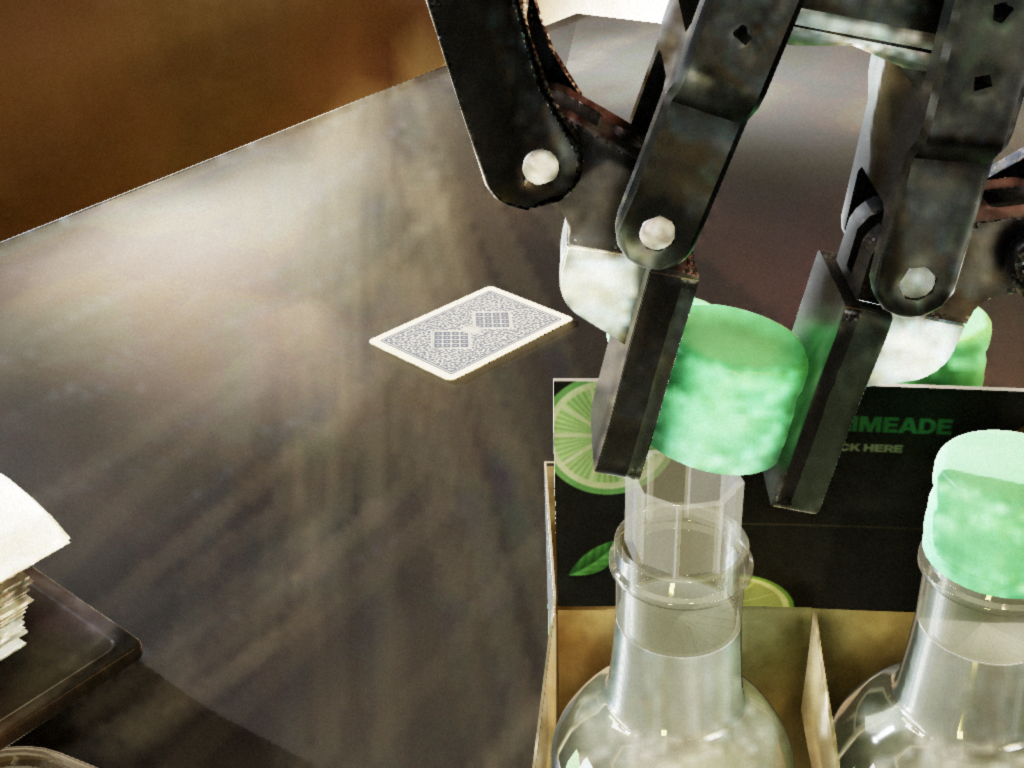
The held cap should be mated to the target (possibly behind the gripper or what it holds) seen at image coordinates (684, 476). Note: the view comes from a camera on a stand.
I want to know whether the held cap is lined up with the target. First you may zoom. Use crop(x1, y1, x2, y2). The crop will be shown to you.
crop(550, 270, 870, 590)
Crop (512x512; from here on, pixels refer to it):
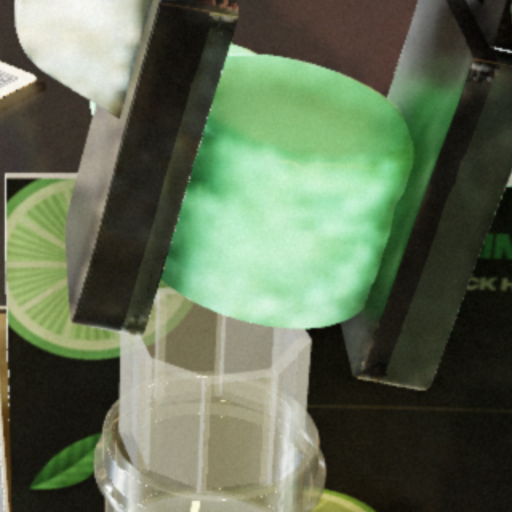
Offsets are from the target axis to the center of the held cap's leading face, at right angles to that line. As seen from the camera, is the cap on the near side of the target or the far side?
near
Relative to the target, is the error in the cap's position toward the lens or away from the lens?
Toward the lens
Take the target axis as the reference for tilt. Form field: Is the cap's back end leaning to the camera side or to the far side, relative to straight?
The back end leans 2.0° to the far side.
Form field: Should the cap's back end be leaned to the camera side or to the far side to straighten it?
The back end should be leaned 2.0° to the camera side.
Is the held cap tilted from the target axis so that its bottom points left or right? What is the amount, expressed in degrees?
Left, 11.5°
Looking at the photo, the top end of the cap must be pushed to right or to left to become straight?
left
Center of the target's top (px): (215, 330)
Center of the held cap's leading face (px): (252, 261)
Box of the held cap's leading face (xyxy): [134, 199, 370, 330]
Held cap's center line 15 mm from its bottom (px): (289, 137)
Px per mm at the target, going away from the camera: 5.1
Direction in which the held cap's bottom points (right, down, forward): [-0.17, 0.86, 0.48]
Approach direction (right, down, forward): [0.03, 0.87, 0.49]
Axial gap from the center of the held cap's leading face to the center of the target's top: 9.8 mm
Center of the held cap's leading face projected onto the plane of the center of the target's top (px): (247, 339)
